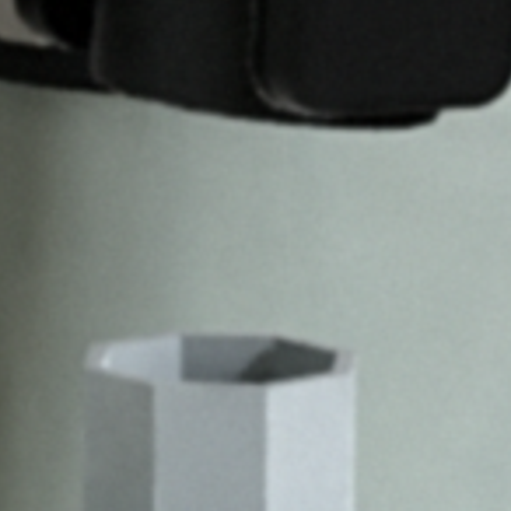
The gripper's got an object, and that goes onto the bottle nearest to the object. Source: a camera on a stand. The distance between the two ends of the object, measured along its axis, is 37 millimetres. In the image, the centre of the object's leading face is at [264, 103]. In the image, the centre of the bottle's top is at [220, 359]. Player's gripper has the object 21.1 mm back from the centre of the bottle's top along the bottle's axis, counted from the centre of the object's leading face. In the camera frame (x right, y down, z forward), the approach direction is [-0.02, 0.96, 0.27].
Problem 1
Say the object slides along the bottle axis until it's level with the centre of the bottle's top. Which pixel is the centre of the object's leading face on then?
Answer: [261, 369]
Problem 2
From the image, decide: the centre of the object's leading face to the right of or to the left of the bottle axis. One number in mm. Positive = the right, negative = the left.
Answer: 3.3
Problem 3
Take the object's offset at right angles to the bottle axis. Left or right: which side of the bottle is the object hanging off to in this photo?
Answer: right
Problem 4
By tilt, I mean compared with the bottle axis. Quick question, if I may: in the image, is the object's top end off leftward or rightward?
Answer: It is off 6° rightward.
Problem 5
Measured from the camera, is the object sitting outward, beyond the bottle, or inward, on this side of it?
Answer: Inward
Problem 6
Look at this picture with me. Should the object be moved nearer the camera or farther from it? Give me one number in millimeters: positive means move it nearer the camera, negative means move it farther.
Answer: -3.6 mm
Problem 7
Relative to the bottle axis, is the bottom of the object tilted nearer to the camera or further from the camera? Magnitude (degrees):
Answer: Nearer, 3°
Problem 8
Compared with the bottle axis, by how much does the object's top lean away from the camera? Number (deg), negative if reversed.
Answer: 3
